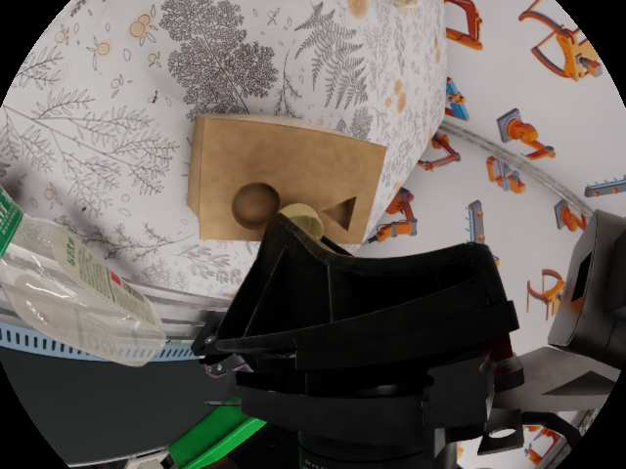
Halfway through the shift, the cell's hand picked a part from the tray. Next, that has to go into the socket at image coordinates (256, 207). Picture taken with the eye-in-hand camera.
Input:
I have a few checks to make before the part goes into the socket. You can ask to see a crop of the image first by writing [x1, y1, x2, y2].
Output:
[200, 90, 400, 290]
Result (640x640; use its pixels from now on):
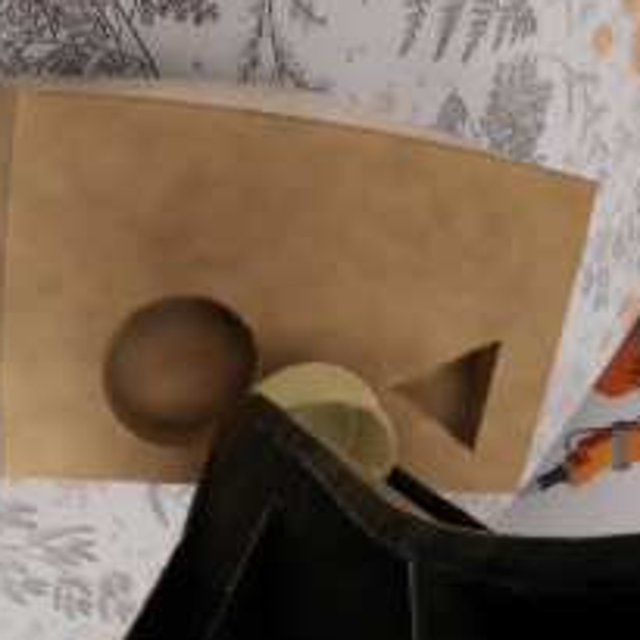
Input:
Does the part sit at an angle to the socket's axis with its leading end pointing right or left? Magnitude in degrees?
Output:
Left, 0.2°
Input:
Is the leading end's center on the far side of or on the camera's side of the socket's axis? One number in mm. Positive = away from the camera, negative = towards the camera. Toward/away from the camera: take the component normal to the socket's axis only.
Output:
16.8
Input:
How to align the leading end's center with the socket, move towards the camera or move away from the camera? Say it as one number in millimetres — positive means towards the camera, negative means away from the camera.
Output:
16.8
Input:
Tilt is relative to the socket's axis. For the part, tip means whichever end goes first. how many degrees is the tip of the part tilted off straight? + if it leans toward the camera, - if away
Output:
+12.0°
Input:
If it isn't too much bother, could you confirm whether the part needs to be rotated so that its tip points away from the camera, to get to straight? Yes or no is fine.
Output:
Yes
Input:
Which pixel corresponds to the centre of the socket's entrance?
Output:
(181,374)
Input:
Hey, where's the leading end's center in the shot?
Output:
(303,423)
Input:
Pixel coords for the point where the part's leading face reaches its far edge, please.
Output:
(318,475)
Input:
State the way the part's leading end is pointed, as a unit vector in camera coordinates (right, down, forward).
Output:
[-0.32, -0.60, 0.73]
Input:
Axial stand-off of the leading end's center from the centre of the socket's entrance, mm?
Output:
4.9 mm
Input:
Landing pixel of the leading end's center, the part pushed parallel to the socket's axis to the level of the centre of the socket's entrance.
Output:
(298,414)
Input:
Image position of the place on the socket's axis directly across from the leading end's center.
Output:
(183,382)
